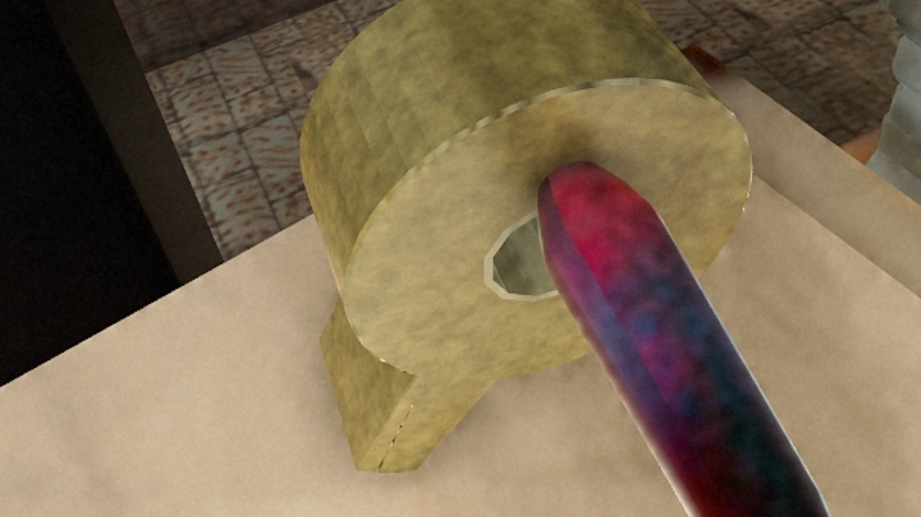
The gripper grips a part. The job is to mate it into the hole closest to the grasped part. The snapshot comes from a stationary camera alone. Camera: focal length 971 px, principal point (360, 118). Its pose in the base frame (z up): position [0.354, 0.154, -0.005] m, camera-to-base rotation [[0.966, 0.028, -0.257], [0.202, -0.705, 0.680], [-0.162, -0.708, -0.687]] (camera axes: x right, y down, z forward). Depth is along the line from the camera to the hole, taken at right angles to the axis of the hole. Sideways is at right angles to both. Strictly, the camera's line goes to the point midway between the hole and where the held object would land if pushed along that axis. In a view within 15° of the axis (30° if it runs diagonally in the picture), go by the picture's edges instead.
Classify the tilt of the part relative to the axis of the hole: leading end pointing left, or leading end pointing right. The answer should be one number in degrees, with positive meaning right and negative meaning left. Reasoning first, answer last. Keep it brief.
Leading end at (569, 186)
30 mm back along its center line: (672, 362)
If it were straight, that would be at (674, 360)
The difference has a component of 3.1 px left
At about 8.51 px/mm, that's 3.1 / 8.51 = 0.4 mm
Its rear end leans asin(0.4 / 30) = 1° that way, so its leading end points right
Final answer: 1
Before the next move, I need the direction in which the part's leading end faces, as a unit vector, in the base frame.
[-0.45, 0.89, 0.02]
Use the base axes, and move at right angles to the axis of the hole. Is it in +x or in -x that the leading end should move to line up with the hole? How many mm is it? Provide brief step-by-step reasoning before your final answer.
Move right ≈ -6.7 mm, along [0.85, 0.44, 0.30]
Move away from the camera ≈ 13.9 mm, along [0.26, 0.14, -0.95]
x: -6.7 × 0.85 + 13.9 × 0.26 = -2.1 mm
Final answer: 2.1 mm -x
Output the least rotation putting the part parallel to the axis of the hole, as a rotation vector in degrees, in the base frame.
[-1, 0, 0]
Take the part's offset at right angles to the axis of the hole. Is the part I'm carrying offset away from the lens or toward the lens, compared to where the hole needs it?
It's offset toward the lens.
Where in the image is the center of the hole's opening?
(554, 251)
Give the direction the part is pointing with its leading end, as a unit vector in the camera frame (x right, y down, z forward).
[-0.26, -0.65, 0.71]
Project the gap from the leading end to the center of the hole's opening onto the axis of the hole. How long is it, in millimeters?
1.1 mm
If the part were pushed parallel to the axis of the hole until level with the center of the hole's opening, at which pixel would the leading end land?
(566, 180)
